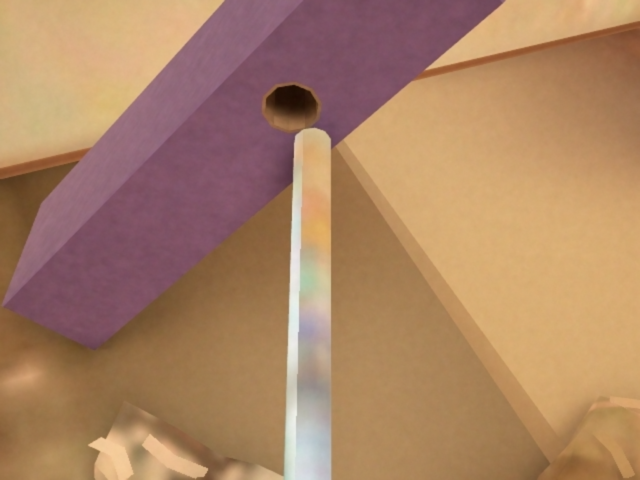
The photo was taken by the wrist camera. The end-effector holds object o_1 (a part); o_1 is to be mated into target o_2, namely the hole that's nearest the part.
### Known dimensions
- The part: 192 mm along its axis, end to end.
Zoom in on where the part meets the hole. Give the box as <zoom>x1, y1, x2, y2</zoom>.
<zoom>240, 50, 450, 260</zoom>
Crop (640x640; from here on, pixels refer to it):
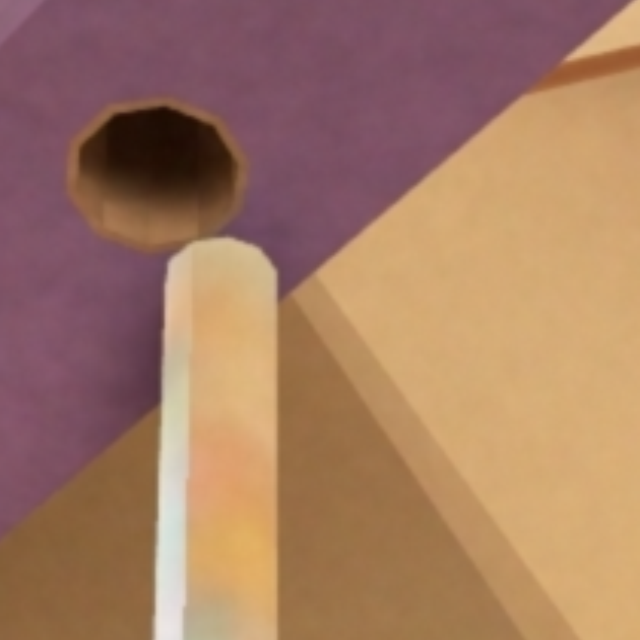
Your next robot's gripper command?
Swing the part's tail end 8.1° to the near side, pivoting on its leading end. Shift the part 3.8 mm left and 4.4 mm to the near side. Then push it straight in.
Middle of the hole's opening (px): (157, 177)
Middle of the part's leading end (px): (221, 258)
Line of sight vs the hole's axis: 33.6°
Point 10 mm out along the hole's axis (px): (154, 279)
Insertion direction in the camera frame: [-0.02, -0.69, 0.72]
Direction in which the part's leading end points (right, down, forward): [0.00, -0.79, 0.62]
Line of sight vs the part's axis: 43.7°
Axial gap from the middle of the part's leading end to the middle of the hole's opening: 1.9 mm
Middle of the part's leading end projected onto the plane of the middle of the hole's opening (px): (220, 239)
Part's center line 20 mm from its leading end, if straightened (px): (224, 483)
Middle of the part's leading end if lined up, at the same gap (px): (156, 195)
